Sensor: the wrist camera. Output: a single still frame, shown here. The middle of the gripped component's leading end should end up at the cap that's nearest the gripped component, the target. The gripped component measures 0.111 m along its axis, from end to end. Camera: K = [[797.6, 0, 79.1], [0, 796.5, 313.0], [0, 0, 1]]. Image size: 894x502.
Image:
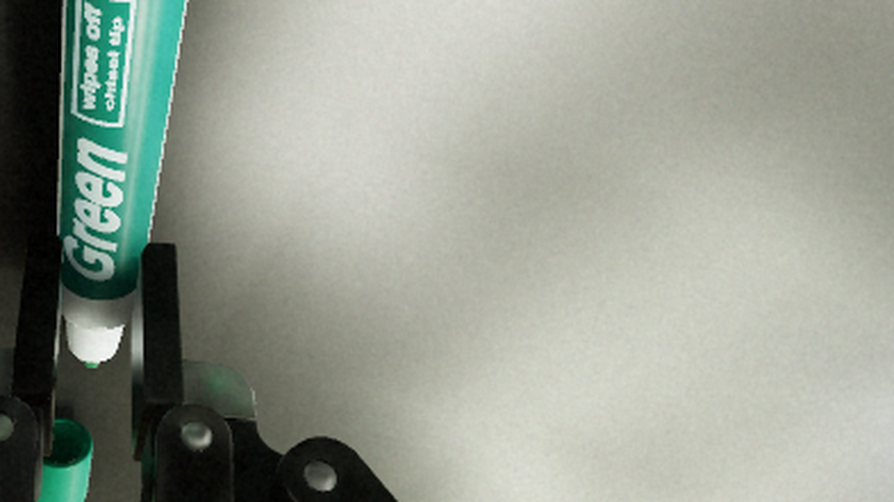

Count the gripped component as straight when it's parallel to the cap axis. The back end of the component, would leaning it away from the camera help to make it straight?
Yes
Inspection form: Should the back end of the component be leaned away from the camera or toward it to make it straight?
The back end should be leaned 4° away from the camera.
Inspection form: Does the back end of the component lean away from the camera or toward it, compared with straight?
The back end leans 4° toward the camera.
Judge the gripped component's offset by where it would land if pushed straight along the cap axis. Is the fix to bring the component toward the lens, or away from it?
Toward the lens, 3.1 mm.
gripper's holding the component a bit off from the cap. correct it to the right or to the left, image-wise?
to the left
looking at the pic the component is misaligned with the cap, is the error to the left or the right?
to the right
